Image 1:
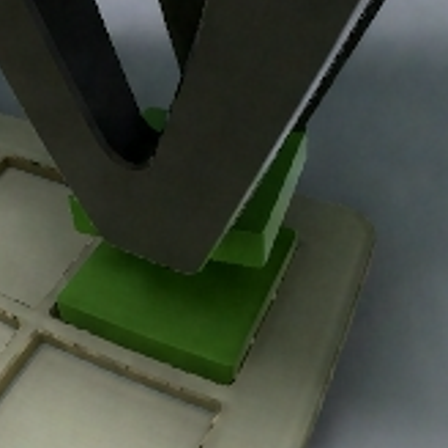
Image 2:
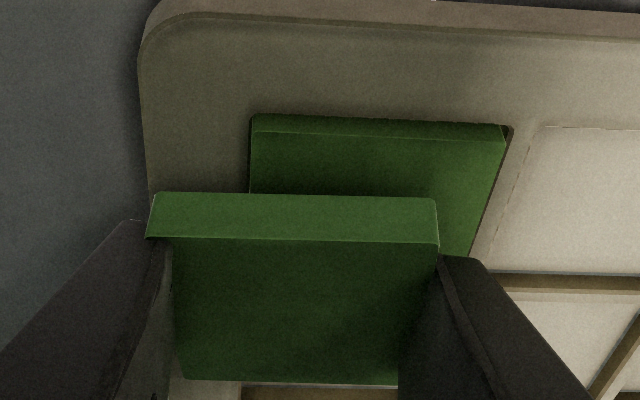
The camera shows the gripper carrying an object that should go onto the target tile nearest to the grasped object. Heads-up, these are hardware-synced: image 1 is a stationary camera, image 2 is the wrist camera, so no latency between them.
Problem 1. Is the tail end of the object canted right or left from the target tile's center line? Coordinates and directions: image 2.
left
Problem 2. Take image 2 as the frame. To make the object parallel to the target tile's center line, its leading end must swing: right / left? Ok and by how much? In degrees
left, 4°
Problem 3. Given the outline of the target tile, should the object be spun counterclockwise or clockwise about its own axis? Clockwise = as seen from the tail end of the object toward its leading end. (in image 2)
clockwise
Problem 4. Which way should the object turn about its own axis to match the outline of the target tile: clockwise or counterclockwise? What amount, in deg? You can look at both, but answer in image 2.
clockwise, 5°
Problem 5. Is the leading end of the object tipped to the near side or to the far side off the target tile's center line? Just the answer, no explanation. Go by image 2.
near side
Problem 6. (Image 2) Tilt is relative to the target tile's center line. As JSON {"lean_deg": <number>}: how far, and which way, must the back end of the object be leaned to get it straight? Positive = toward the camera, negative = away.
{"lean_deg": 3}
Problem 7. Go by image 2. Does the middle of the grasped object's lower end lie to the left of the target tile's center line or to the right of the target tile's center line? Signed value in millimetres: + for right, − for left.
-7.4
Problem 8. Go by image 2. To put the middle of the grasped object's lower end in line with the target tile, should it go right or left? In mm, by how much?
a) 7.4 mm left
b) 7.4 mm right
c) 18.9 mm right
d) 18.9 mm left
b
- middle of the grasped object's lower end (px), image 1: (198, 192)
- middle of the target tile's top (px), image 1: (181, 264)
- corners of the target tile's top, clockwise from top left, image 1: (144, 185), (300, 229), (232, 368), (52, 299)
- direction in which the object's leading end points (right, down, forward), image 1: [0.02, 0.86, 0.50]
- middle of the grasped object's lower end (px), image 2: (297, 276)
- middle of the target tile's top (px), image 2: (364, 226)
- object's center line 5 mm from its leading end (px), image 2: (294, 318)
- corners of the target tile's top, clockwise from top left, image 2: (250, 129), (510, 142), (452, 301), (244, 295)
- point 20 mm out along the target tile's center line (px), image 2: (382, 390)
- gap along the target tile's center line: 6.7 mm
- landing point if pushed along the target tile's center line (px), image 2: (296, 228)
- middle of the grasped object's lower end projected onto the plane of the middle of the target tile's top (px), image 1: (199, 228)
